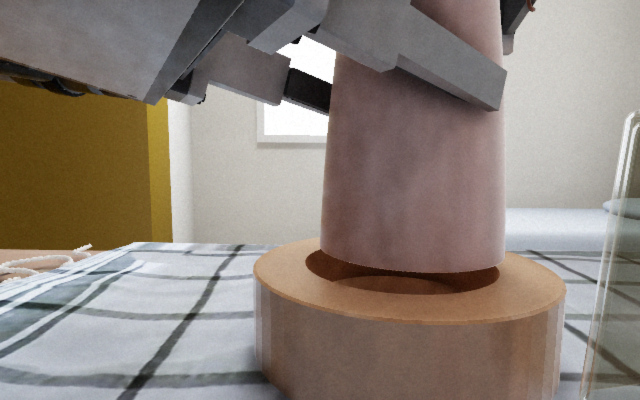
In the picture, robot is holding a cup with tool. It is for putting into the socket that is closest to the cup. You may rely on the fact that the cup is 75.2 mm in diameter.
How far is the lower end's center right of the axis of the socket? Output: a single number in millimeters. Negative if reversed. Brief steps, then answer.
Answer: Lower end at x=407, y=248, socket at x=397, y=261
Gap along the axis ≈ 5.6 mm
Pushed straight in, it lands at x=407, y=261
Its miss has a component of 9.2 px right
Scale that way ≈ 2.39 px/mm
Offset = 9.2 / 2.39 = 3.8 mm
Answer: +3.8

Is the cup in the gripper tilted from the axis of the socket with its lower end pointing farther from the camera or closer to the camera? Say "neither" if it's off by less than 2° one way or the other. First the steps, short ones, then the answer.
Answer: If it were straight, the cup would be seen about 77° from end-on
It's seen about 78° from end-on
Its rear end leans 78 - 77 = 1° farther from the camera, so its lower end points closer to the camera
Answer: neither

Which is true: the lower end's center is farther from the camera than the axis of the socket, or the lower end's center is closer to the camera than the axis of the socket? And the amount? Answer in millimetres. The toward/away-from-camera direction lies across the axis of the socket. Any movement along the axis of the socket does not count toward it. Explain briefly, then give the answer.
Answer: Lower end at x=407, y=248, socket at x=397, y=261
Gap along the axis ≈ 5.6 mm
Pushed straight in, it lands at x=407, y=261
Its miss has a component of 1.0 px farther from the camera
Scale that way ≈ 0.62 px/mm
Offset = 1.0 / 0.62 = 1.6 mm
Answer: farther, 1.6 mm

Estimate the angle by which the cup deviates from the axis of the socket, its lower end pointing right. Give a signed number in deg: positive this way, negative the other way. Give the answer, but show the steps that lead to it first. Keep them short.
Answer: Lower end at x=407, y=248
50 mm back along its center line: x=412, y=130
If it were straight, that would be at x=411, y=129
The difference has a component of 0.8 px right
At about 2.48 px/mm, that's 0.8 / 2.48 = 0.3 mm
Its rear end leans asin(0.3 / 50) = 0° that way
Answer: 0

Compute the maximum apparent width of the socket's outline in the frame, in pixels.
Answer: 195 px

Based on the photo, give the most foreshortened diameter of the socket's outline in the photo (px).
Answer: 52 px

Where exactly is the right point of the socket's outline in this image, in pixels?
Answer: x=497, y=268

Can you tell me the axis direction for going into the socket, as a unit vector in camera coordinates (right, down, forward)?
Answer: [-0.01, 0.99, 0.11]

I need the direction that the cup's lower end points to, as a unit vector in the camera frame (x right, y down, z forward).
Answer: [-0.02, 1.00, 0.10]

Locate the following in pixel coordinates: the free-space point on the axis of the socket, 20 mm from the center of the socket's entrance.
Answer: x=399, y=215

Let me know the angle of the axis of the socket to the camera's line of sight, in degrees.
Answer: 75°

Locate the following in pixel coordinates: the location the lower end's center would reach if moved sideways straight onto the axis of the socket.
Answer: x=398, y=248
